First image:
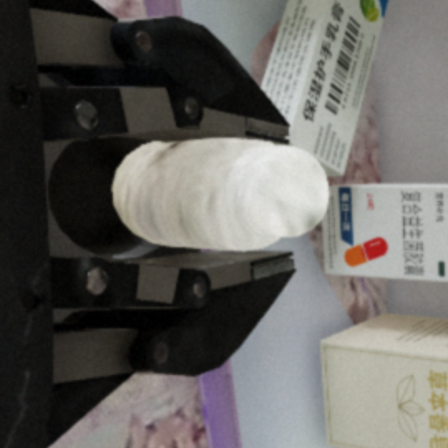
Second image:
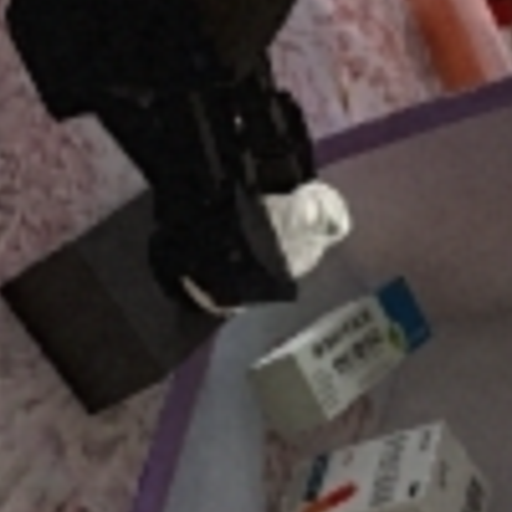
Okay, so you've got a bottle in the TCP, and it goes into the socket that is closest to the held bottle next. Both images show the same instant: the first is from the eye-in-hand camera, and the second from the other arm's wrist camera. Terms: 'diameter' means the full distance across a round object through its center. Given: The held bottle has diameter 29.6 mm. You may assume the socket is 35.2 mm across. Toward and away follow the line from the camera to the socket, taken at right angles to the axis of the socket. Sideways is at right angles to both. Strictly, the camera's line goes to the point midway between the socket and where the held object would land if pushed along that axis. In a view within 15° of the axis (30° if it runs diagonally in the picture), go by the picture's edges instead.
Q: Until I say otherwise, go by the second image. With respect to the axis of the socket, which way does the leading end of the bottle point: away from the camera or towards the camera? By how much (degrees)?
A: Away, 2°

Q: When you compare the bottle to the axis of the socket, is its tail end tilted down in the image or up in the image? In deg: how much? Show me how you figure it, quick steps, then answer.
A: Leading end at (209, 280)
50 mm back along its center line: (316, 215)
If it were straight, that would be at (324, 225)
The difference has a component of 12.5 px up in the image
At about 2.9 px/mm, that's 12.5 / 2.9 = 4.3 mm
Its tail end leans asin(4.3 / 50) = 5° that way, so its leading end points down in the image
So: Up, 5°

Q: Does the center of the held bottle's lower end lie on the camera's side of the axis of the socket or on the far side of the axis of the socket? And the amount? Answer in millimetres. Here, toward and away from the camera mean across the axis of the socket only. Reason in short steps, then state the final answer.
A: The second image: leading end at (209, 280), socket at (185, 266)
The first image: leading end at (167, 193), socket at (124, 193)
Let g be the gap along the axis, d the offset away from the second image's camera, and s the offset downward in the second image
s ≈ 8.7 mm
In the second image it looks 4.9 mm out along the axis: 0.81 g + 0.58 d - 0.01 s = 4.9
In the first image it looks -0.1 mm across the axis (down is positive): -0.92 d + 0.39 s = -0.1
Solving: g = 3.4 mm, d = 3.8 mm
So: Far side, 3.8 mm

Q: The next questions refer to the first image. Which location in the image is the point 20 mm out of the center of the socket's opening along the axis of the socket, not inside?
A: (171, 193)

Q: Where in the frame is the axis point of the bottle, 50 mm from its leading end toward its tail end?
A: (281, 191)

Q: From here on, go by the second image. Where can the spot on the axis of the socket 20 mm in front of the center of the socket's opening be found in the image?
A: (228, 244)

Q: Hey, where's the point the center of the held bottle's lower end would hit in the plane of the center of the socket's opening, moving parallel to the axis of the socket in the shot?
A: (202, 284)

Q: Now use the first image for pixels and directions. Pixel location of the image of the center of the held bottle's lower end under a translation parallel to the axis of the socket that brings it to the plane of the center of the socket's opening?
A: (159, 193)

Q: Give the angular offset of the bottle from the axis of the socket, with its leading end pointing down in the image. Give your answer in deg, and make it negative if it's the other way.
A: 1

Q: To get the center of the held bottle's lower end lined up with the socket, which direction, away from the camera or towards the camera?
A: Towards

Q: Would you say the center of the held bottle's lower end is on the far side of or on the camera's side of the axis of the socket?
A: Far side
